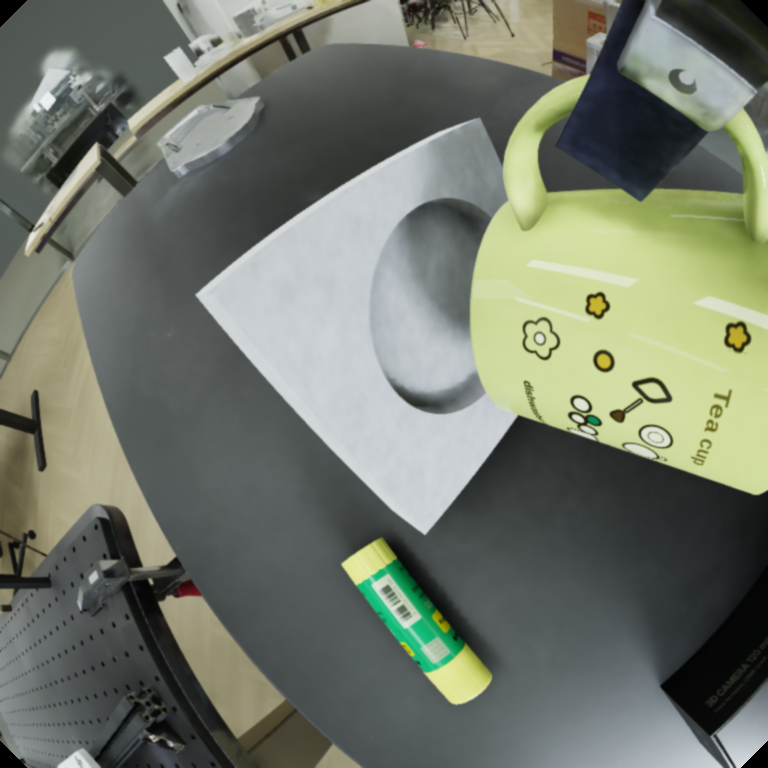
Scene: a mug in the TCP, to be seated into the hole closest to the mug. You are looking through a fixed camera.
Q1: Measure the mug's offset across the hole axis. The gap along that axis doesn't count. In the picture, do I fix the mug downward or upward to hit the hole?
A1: Fix it downward in the picture.
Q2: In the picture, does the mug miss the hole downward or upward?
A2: It misses upward in the picture.
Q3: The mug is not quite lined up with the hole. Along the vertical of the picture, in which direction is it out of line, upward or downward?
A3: Upward
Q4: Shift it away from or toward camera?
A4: Toward
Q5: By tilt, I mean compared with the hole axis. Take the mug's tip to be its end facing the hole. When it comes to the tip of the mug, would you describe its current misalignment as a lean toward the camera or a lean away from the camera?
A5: Toward
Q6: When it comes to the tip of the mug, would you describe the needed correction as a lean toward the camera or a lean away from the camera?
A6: Away
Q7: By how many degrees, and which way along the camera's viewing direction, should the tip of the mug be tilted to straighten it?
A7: 3.9° away from the camera
